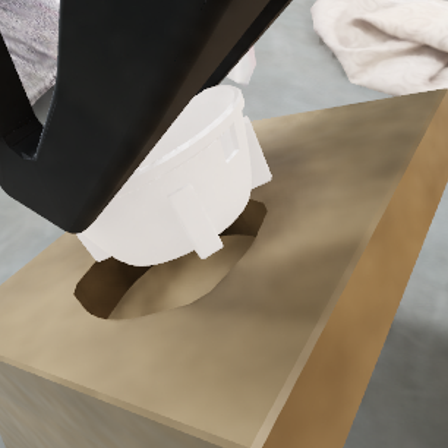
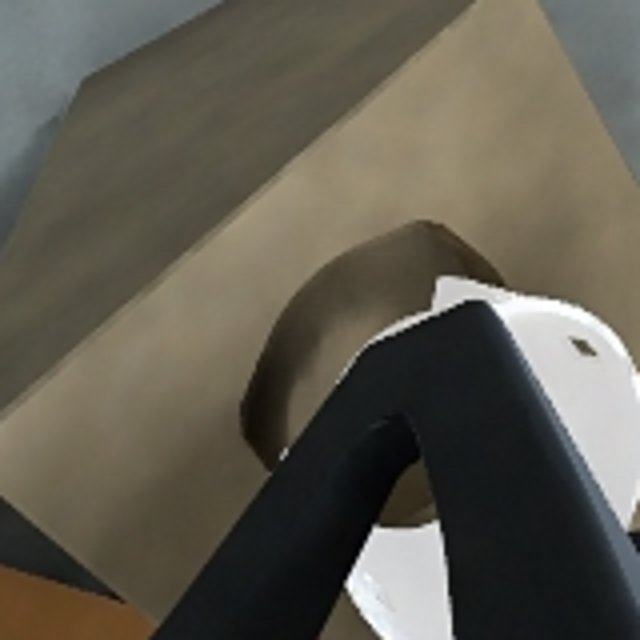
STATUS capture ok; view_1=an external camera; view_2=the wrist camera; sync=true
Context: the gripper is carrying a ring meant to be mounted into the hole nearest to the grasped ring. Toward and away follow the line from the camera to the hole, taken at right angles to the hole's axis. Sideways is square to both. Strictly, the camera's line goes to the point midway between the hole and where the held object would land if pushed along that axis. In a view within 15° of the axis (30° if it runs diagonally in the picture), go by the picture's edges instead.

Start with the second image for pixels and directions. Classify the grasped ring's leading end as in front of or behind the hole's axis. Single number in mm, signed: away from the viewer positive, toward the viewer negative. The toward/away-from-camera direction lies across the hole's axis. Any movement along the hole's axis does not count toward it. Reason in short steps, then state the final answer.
The second image: leading end at (424, 427), hole at (397, 380)
The first image: leading end at (184, 217), hole at (169, 248)
Let g be the gap along the axis, d the offset away from the second image's camera, and s the offset downward in the second image
s ≈ 2.6 mm
In the second image it looks 5.7 mm out along the axis: 0.58 g + 0.81 d - 0.01 s = 5.7
In the first image it looks 3.8 mm out along the axis: 0.9 g + 0.33 d - 0.3 s = 3.8
Solving: g = 3.4 mm, d = 4.6 mm
Answer: 4.6
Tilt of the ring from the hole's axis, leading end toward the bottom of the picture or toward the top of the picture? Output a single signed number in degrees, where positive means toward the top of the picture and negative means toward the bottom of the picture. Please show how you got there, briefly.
Leading end at (424, 427)
10 mm back along its center line: (470, 457)
If it were straight, that would be at (470, 460)
The difference has a component of 3.3 px toward the top of the picture
At about 9.35 px/mm, that's 3.3 / 9.35 = 0.4 mm
Its rear end leans asin(0.4 / 10) = 2° that way, so its leading end points toward the bottom of the picture
Answer: -2
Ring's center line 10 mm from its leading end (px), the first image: (159, 172)
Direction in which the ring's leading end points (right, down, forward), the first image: [0.42, 0.83, 0.37]
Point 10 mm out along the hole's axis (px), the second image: (441, 410)
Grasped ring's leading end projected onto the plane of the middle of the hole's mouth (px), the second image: (410, 416)
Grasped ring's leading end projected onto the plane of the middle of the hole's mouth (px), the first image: (191, 231)
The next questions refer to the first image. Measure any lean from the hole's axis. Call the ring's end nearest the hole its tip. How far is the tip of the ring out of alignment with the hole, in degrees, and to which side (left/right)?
2 degrees, right
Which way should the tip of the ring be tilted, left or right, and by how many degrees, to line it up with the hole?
Left, 2 degrees
